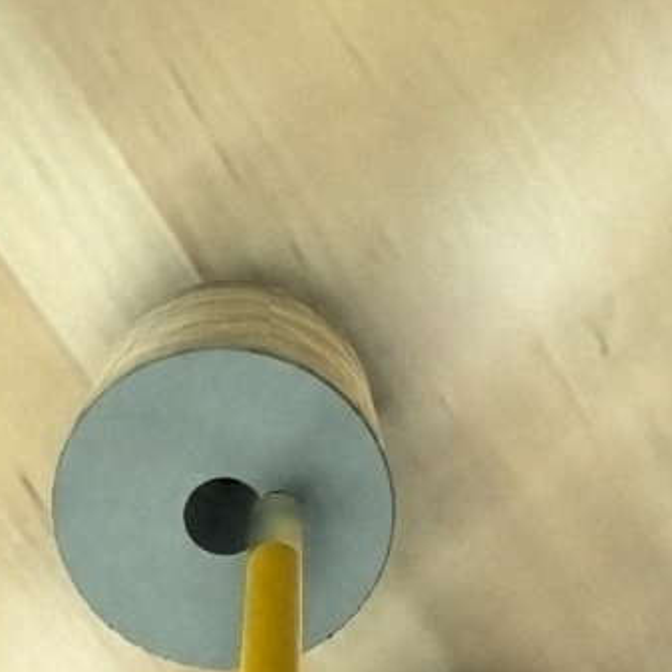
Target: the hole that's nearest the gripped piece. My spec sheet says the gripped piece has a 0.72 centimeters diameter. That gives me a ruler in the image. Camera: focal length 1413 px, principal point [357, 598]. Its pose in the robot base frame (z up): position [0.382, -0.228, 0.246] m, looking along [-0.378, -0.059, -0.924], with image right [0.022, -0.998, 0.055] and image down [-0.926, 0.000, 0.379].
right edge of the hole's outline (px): [266, 519]
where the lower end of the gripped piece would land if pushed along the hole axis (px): [277, 500]
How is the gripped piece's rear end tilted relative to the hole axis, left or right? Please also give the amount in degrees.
left, 0.8°
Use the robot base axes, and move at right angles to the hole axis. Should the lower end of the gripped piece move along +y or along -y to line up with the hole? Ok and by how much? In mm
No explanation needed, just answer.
+y, 8 mm
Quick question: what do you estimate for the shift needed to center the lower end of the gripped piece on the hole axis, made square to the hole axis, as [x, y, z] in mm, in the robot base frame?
[-2.5, 7.5, 0.0]
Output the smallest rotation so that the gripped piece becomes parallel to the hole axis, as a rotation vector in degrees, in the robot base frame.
[1, 12, 0]
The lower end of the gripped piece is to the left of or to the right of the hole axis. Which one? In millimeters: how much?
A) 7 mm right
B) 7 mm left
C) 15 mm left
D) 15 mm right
A
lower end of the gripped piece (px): [277, 507]
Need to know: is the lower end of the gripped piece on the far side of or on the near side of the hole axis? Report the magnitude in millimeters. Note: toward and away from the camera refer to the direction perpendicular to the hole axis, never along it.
near side, 3 mm
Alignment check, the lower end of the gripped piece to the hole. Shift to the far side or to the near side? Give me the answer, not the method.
far side
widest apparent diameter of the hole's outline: 83 px
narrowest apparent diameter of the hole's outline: 77 px
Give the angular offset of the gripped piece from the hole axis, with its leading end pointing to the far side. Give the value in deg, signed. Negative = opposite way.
-11.8
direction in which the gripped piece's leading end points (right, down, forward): [-0.03, -0.56, 0.83]
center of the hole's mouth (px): [224, 516]
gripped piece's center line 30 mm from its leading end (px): [272, 630]
